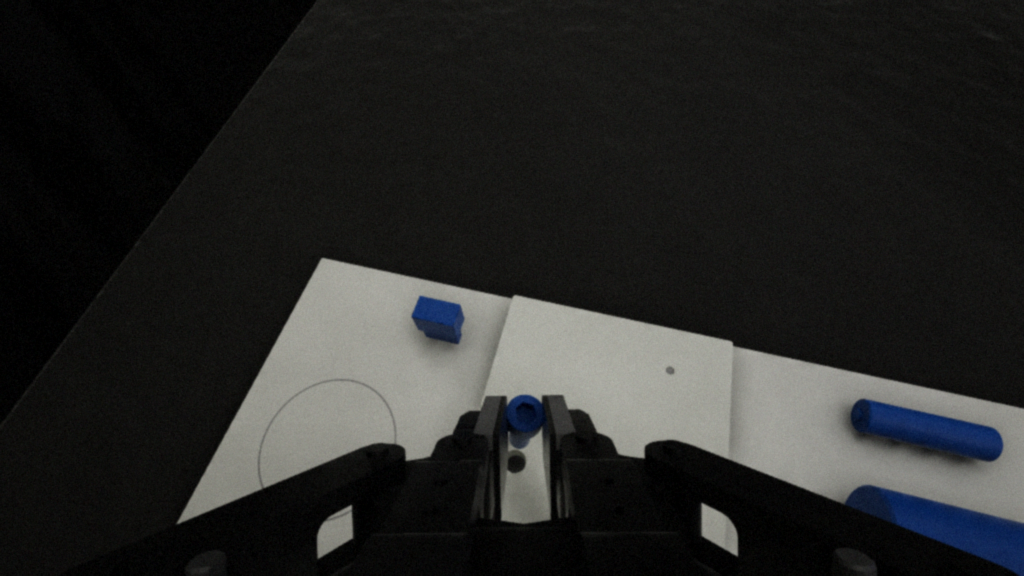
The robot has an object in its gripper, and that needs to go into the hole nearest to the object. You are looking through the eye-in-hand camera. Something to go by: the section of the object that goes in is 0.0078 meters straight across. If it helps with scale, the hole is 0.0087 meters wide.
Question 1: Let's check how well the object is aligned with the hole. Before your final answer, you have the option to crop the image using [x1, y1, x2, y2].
[470, 390, 580, 500]
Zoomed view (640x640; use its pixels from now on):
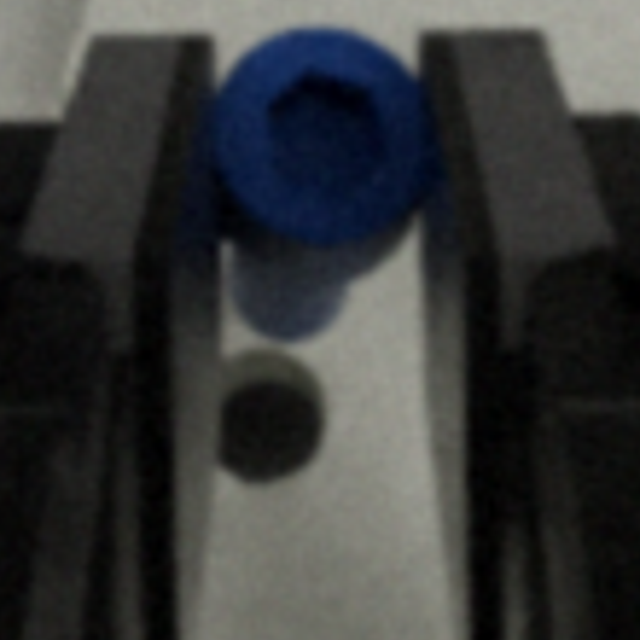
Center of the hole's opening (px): (261, 414)
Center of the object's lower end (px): (287, 281)
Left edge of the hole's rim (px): (198, 414)
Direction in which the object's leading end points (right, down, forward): [-0.06, 0.57, 0.82]
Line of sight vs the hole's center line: 9°
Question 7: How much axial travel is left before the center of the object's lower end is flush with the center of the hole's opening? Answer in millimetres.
Can't tell exactly when looking along the axis: roughly 23 to 45 mm. A side view would settle it.
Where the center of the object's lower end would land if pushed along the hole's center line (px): (297, 360)
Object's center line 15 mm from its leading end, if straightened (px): (279, 226)
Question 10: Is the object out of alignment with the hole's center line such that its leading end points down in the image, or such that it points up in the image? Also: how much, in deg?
5° down
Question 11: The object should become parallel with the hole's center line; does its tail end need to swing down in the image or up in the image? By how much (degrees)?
5° down
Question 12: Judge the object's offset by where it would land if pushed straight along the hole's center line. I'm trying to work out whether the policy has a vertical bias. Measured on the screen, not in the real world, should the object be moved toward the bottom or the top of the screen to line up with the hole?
Bottom
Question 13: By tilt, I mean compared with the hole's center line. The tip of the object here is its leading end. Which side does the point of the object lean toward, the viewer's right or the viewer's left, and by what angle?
The viewer's left, 6°
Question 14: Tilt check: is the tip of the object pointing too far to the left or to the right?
left
